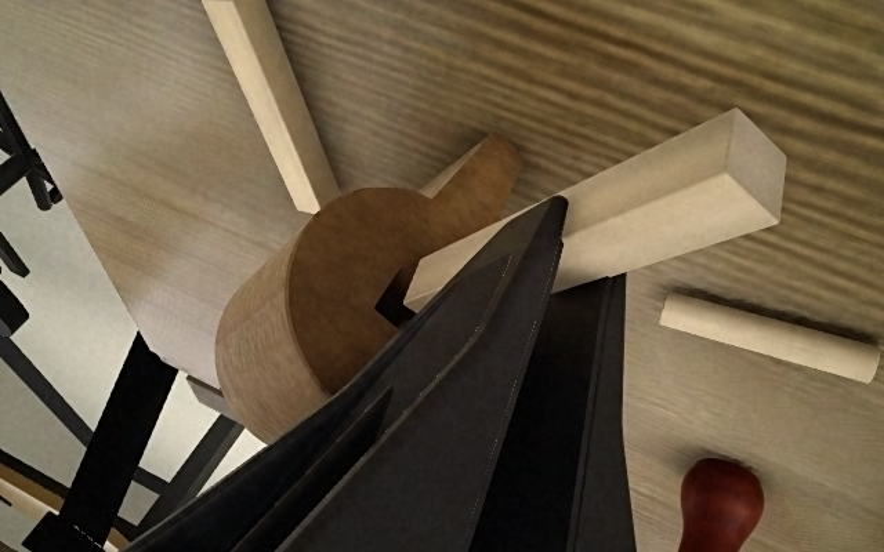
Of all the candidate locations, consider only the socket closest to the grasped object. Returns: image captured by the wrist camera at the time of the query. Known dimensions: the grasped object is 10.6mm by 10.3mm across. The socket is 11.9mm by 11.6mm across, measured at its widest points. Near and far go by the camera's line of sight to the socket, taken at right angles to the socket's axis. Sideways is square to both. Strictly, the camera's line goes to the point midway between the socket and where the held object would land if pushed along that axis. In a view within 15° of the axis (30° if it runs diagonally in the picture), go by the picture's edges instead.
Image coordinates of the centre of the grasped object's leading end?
(432, 294)

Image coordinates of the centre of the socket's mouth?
(409, 304)

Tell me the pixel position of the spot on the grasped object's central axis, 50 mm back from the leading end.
(636, 213)

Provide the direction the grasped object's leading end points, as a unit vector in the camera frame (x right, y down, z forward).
[-0.56, 0.24, 0.79]

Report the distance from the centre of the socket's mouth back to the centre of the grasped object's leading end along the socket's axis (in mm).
8 mm

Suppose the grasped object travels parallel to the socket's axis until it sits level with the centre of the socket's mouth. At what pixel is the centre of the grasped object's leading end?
(412, 304)

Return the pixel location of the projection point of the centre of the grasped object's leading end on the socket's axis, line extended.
(429, 294)

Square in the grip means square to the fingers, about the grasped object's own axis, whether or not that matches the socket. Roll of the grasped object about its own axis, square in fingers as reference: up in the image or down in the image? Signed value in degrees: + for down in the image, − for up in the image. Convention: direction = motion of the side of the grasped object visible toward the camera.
2

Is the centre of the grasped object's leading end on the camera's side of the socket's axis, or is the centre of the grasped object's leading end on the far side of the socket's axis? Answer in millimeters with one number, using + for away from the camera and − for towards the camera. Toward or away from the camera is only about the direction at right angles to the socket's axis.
1

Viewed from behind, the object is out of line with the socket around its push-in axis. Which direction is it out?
Counterclockwise

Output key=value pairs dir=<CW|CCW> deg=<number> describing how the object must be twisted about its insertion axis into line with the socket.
dir=CW deg=11

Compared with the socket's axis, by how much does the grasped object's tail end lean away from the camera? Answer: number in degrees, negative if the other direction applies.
1
